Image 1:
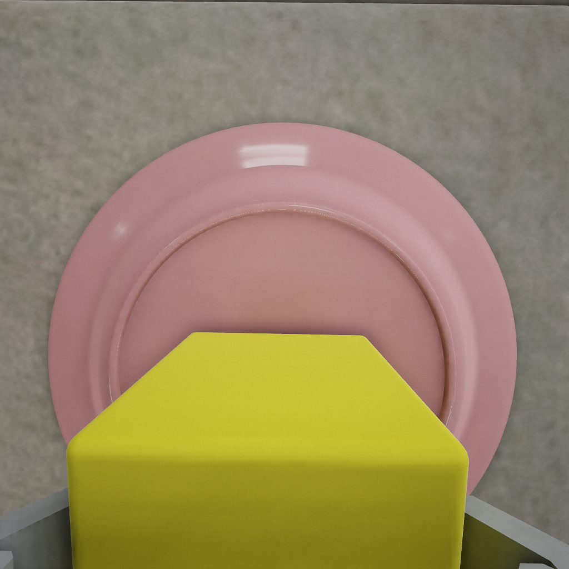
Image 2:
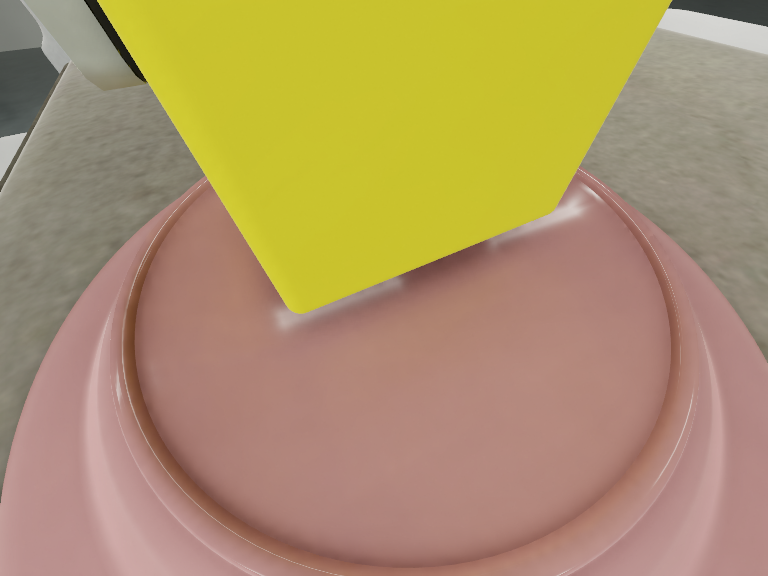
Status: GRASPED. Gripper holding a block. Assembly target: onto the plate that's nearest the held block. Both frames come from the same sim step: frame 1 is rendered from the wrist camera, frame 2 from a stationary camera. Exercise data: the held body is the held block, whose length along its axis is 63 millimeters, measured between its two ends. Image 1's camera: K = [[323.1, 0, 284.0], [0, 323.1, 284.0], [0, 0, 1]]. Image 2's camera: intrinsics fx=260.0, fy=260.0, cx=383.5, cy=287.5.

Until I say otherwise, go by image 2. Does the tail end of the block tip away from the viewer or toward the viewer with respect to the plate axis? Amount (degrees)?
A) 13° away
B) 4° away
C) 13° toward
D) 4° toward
B

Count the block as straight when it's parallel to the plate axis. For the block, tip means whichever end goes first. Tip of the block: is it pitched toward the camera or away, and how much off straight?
Toward, 4°

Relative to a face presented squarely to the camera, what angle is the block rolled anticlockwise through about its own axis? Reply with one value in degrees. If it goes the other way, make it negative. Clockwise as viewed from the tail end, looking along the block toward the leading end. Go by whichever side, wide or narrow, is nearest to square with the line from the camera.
+23

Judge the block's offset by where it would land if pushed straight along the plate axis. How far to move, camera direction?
12 mm toward the camera.

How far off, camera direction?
12 mm too far from the camera.

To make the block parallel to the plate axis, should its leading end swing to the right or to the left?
left

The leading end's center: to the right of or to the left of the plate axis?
left

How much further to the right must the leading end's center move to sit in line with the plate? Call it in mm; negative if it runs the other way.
+4

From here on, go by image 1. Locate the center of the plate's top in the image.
[282, 376]

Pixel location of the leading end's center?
[277, 417]

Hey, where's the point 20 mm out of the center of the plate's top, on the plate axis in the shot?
[281, 397]

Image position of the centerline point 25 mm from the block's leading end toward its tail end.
[274, 466]

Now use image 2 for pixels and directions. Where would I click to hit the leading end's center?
[377, 188]

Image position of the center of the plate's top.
[394, 235]

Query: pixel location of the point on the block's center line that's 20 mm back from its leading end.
[371, 96]

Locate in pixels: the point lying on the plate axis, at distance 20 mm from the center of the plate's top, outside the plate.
[396, 158]

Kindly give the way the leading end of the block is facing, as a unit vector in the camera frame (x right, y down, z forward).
[0.05, 0.61, 0.79]

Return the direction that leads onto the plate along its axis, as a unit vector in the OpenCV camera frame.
[0.02, 0.55, 0.83]

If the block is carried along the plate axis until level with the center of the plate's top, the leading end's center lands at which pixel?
[378, 203]

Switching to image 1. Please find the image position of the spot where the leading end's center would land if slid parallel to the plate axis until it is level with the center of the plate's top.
[277, 411]
